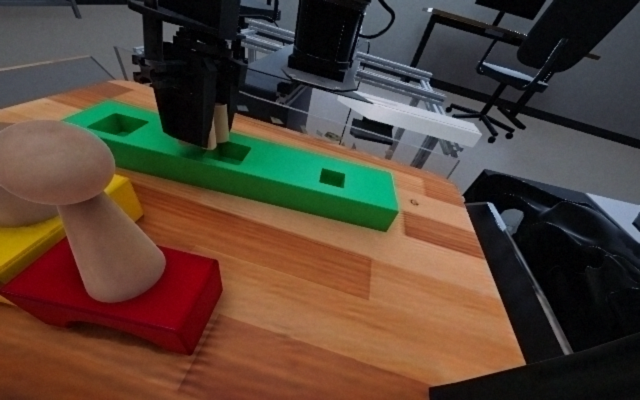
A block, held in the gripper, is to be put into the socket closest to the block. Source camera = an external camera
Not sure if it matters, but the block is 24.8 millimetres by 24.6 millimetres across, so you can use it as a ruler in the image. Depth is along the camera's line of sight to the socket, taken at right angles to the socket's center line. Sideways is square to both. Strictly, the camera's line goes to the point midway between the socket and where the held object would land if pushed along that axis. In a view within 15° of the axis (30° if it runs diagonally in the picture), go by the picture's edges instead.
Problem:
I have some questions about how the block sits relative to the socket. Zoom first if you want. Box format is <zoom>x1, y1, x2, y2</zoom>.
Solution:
<zoom>120, 80, 290, 250</zoom>
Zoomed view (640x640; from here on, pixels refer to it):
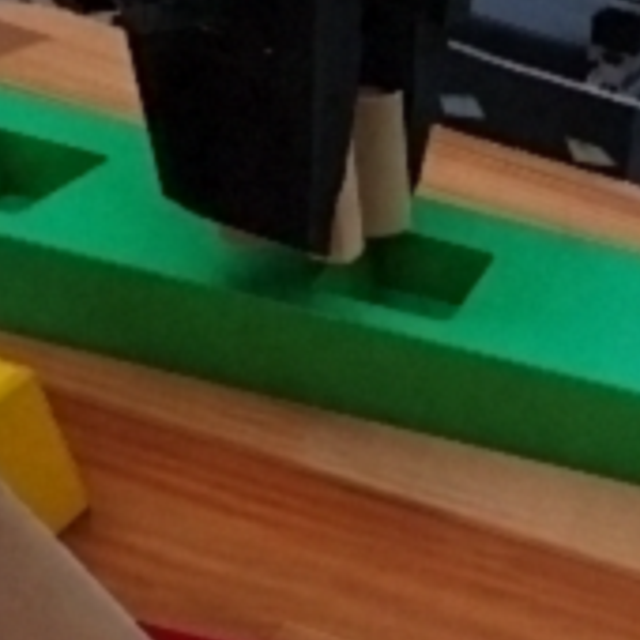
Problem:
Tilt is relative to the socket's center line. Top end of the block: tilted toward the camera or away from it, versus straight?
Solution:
Away
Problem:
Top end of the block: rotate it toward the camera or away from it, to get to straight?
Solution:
Toward
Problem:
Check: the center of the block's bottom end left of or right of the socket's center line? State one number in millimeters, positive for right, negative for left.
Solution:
-14.6
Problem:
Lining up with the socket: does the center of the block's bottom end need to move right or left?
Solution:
right
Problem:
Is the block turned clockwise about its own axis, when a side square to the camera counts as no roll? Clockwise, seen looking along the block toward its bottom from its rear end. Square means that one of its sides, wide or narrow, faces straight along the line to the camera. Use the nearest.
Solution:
yes
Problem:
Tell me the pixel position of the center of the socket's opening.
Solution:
[407, 269]
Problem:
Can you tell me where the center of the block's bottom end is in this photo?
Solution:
[319, 233]
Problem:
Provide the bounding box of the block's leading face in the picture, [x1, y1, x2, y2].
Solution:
[211, 205, 415, 266]
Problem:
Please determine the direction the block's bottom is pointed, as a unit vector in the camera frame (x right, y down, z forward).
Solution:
[-0.13, 0.84, 0.52]
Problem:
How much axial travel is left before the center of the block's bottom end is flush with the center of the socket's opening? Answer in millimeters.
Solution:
4.9 mm
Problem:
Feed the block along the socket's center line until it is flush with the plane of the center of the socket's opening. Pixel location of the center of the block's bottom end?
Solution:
[322, 256]
